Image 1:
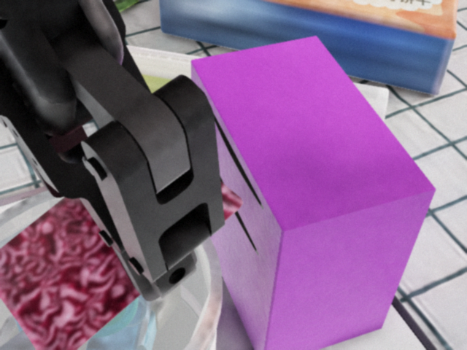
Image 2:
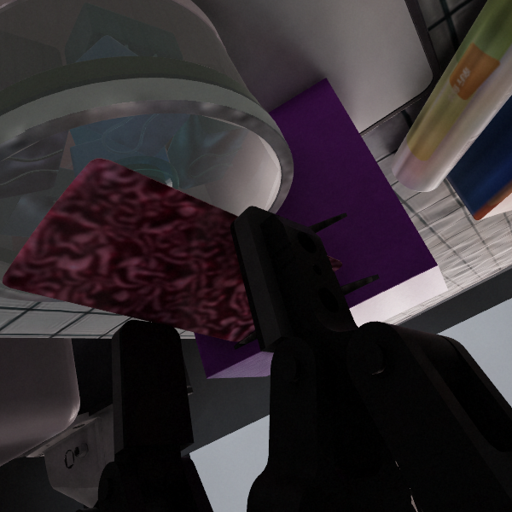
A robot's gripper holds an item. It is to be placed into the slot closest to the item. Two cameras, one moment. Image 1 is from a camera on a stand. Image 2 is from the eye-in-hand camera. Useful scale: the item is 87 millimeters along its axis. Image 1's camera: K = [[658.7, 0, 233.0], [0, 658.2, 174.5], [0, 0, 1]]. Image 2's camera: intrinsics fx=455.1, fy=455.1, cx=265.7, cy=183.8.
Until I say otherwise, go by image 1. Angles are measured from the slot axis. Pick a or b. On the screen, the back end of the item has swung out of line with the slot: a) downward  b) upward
a

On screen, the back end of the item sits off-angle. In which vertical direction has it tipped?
Down
